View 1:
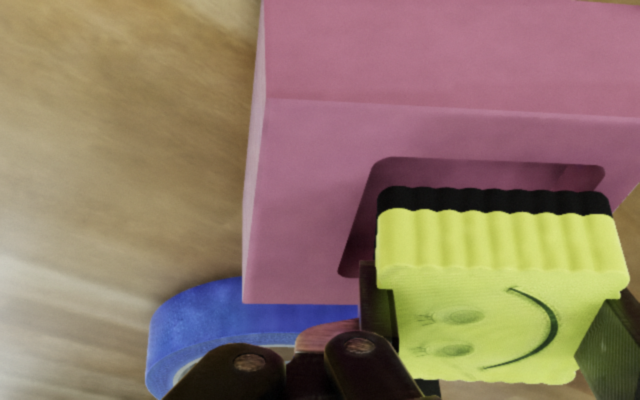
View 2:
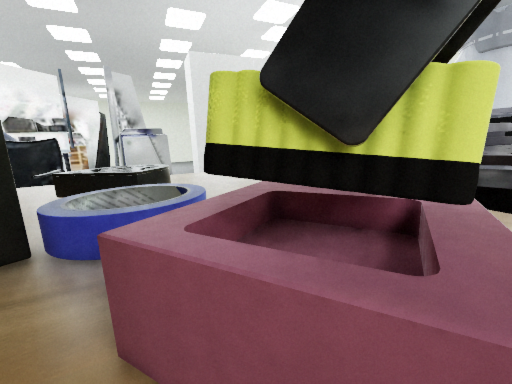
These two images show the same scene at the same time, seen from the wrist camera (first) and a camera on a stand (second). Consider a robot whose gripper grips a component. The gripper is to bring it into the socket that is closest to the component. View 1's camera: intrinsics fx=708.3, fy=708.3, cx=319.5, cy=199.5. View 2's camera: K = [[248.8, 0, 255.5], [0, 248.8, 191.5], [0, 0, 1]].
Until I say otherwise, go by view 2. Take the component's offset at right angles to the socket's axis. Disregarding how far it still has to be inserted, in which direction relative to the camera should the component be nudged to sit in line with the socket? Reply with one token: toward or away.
away
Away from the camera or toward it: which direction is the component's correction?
Away from the camera.
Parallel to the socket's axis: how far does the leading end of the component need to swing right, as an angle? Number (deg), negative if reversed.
+6.5
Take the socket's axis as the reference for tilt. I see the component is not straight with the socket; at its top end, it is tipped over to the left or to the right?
It is tipped to the right.
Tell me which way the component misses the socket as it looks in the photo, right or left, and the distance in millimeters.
Right, 3 millimeters
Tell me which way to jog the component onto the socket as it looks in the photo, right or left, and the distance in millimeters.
Left, 3 millimeters
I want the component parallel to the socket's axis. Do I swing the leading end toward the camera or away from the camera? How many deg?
Away, 5.4°
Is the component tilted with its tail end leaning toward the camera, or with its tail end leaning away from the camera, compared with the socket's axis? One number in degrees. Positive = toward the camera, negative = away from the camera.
-5.4
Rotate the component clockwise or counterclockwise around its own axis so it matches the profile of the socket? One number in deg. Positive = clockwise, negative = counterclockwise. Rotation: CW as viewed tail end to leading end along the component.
+9.0
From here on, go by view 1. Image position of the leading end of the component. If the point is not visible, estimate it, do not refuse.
(476, 255)
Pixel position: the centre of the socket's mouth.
(459, 227)
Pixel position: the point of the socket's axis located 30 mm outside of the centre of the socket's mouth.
(481, 336)
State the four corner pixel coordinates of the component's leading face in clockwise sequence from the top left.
(377, 183), (613, 189), (557, 312), (369, 306)
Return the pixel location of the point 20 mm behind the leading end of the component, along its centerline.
(485, 327)
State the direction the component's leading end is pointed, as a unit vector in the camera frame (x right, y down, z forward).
[0.05, -0.76, 0.64]
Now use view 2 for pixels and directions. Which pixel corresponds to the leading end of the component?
(325, 180)
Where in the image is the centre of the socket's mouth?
(314, 212)
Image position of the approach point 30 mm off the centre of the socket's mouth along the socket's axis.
(314, 107)
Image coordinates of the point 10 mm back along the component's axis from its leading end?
(330, 144)
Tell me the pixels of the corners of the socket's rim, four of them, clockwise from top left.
(175, 229), (271, 190), (421, 199), (444, 282)
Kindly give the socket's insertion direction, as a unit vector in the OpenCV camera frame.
[0.04, 0.98, 0.20]
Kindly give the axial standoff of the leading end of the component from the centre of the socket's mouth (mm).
10 mm
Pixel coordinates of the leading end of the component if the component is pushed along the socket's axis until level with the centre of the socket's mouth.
(324, 215)
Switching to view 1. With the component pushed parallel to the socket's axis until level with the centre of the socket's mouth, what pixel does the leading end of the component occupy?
(469, 220)
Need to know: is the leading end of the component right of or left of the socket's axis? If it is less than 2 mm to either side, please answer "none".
Right
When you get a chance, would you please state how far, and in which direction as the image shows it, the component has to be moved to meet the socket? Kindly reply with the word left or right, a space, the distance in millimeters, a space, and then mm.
left 3 mm
